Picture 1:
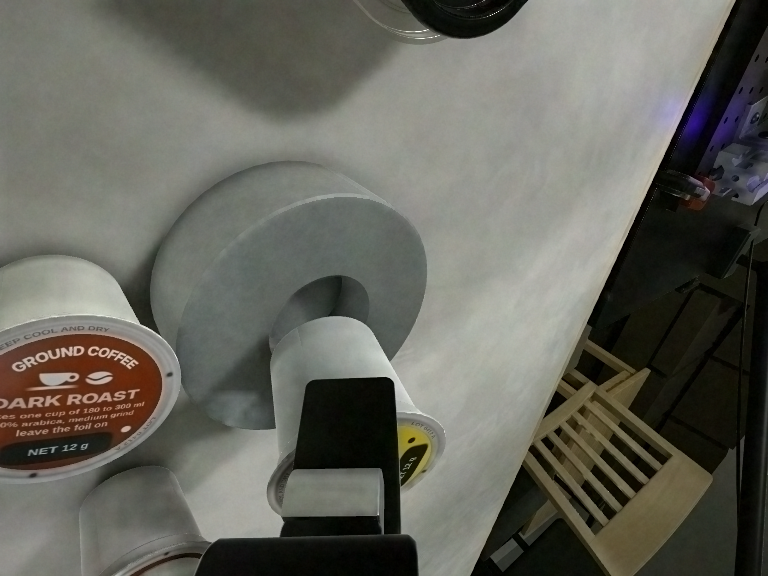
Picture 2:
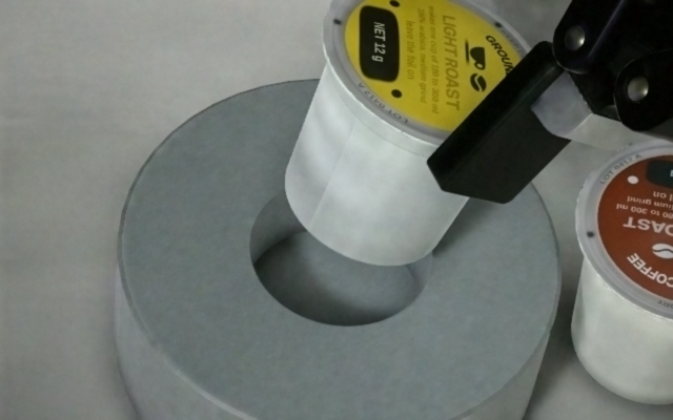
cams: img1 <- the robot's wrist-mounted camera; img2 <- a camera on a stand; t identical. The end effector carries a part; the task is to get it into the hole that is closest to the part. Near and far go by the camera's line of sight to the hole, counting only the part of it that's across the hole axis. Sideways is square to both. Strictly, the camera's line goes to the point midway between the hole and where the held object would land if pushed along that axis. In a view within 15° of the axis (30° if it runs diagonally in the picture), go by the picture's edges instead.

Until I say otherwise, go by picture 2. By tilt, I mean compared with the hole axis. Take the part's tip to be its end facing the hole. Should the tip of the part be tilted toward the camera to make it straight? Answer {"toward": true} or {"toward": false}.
{"toward": false}
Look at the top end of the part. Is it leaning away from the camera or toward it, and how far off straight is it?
Away from the camera, 10 degrees
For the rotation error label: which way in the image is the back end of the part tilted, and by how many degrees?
Right, 13°
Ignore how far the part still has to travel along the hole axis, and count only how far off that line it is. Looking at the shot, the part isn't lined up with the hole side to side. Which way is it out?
Right
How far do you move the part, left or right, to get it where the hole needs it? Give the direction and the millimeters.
2.9 mm left
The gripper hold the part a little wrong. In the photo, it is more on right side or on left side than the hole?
Right side
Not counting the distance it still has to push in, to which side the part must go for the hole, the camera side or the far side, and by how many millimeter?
To the camera side, 5.9 mm.
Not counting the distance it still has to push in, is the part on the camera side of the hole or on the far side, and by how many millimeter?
On the far side, 5.9 mm.
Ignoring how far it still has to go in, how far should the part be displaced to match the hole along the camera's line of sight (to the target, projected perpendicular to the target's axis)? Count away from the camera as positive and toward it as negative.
-5.9 mm
